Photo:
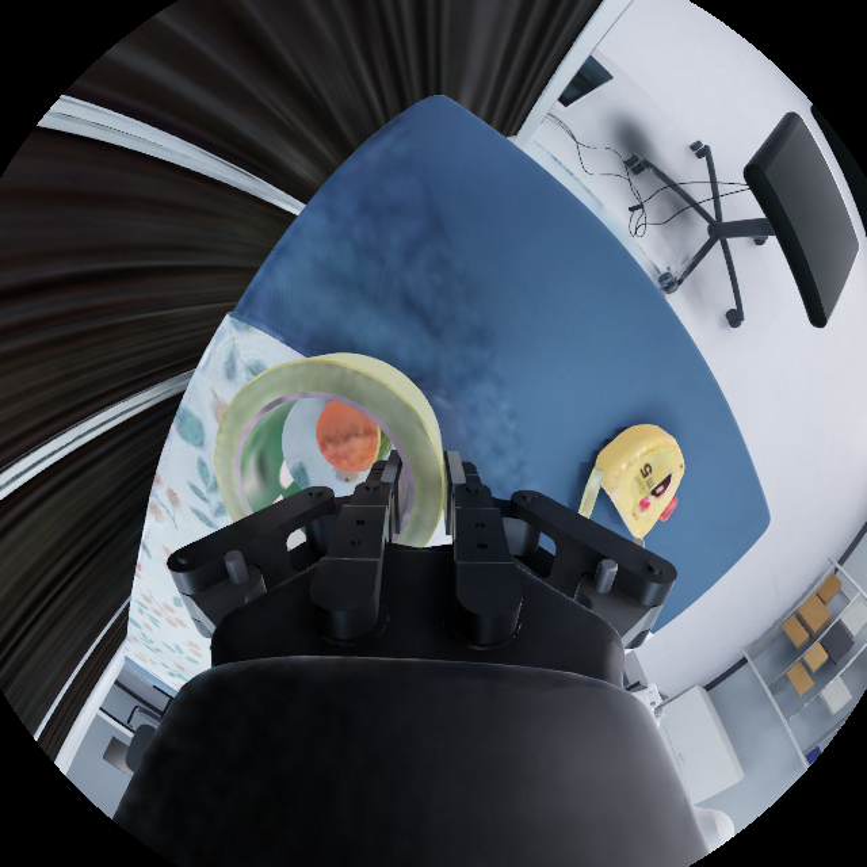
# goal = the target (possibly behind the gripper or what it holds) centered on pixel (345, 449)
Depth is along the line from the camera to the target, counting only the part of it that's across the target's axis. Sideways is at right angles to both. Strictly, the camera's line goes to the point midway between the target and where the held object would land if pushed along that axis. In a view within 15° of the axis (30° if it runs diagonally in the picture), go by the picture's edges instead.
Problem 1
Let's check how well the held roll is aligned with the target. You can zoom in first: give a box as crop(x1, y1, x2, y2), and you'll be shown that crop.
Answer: crop(190, 310, 460, 580)
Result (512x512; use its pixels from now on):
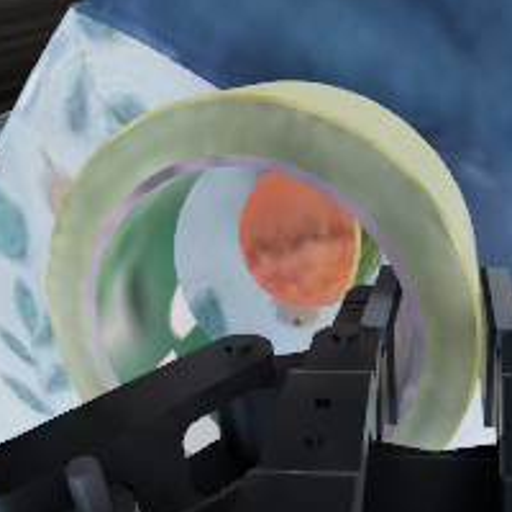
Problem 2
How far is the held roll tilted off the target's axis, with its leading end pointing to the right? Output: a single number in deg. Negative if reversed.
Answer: 3
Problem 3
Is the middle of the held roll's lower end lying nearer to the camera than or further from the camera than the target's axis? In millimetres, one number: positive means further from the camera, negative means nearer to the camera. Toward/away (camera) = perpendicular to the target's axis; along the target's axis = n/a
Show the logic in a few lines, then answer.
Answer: Leading end at (293, 267), target at (293, 264)
Gap along the axis ≈ 8.0 mm
Pushed straight on, it lands at (299, 255)
Its miss has a component of 10.5 px nearer to the camera
Scale that way ≈ 2.98 px/mm
Offset = 10.5 / 2.98 = 3.5 mm
Answer: -3.5
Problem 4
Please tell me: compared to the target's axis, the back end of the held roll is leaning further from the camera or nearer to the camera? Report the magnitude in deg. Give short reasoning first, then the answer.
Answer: Leading end at (293, 267)
30 mm back along its center line: (264, 306)
If it were straight, that would be at (265, 319)
The difference has a component of 10.4 px nearer to the camera
At about 3.41 px/mm, that's 10.4 / 3.41 = 3.0 mm
Its back end leans asin(3.0 / 30) = 6° that way, so its leading end points further from the camera
Answer: nearer, 6°
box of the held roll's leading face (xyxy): [132, 80, 476, 424]
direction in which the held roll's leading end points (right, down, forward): [0.00, -0.27, 0.96]
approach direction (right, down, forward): [0.01, -0.38, 0.92]
